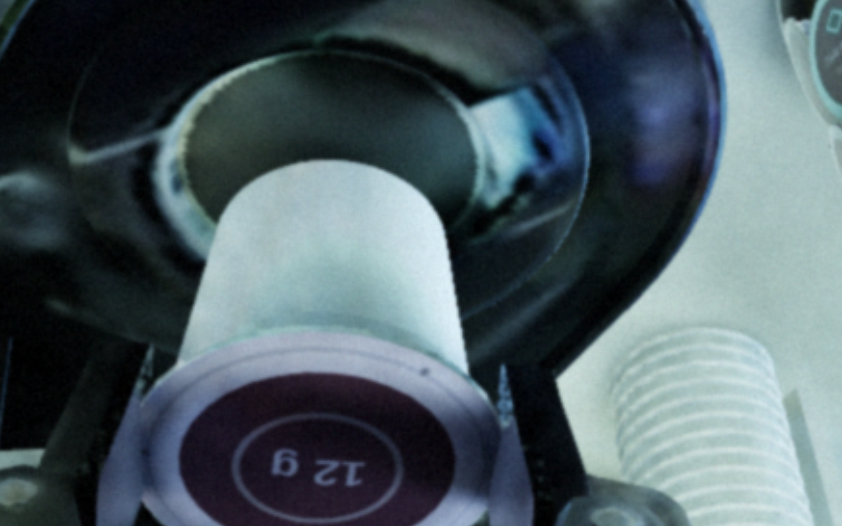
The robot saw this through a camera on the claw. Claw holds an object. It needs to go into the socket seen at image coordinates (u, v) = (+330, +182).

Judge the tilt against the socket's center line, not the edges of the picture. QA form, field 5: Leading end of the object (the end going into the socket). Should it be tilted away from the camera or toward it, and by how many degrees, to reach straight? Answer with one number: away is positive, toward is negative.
-4.4°
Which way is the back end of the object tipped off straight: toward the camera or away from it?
The back end is tipped toward the camera.
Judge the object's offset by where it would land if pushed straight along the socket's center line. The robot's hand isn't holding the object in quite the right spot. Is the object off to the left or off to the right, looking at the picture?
It's off to the right.
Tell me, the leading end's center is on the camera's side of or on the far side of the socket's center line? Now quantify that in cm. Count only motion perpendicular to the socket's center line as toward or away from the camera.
Far side, 0.44 cm
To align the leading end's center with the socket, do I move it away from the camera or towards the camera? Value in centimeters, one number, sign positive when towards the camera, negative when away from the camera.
0.44
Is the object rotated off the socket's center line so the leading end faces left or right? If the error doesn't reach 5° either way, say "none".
none
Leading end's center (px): (331, 246)
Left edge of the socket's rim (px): (161, 174)
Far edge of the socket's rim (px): (324, 294)
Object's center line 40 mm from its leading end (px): (320, 442)
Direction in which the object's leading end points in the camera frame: [-0.04, -0.61, 0.79]
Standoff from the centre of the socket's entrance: 1.02 cm
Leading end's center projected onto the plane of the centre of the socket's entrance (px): (333, 202)
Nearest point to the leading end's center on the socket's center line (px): (328, 227)
